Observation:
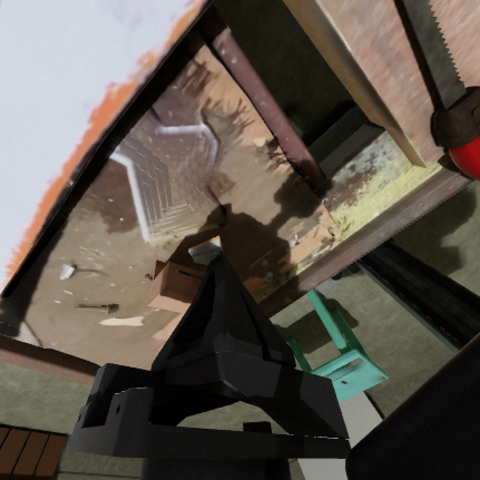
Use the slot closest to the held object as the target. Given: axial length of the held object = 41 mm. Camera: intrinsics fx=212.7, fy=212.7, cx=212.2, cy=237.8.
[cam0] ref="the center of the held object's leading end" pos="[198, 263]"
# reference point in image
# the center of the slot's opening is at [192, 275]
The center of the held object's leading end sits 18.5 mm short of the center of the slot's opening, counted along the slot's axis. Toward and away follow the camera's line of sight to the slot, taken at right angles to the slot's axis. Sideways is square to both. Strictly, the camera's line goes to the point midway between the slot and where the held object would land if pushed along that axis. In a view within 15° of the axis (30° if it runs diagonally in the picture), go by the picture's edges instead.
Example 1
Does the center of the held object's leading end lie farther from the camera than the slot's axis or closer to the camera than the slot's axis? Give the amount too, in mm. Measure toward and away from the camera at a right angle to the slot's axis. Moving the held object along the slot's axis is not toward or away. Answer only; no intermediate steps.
Closer, 1.2 mm

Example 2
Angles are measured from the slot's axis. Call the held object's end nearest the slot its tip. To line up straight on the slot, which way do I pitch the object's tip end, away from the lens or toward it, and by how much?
Toward the lens, 11°

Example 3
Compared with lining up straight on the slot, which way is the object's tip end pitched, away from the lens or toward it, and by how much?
Away from the lens, 11°
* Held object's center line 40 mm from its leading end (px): [217, 238]
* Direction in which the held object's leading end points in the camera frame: [-0.35, 0.50, 0.79]
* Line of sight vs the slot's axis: 37°
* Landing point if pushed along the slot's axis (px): [188, 273]
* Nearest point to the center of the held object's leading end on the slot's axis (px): [202, 265]
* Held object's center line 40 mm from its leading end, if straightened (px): [226, 235]
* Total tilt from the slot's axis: 11°
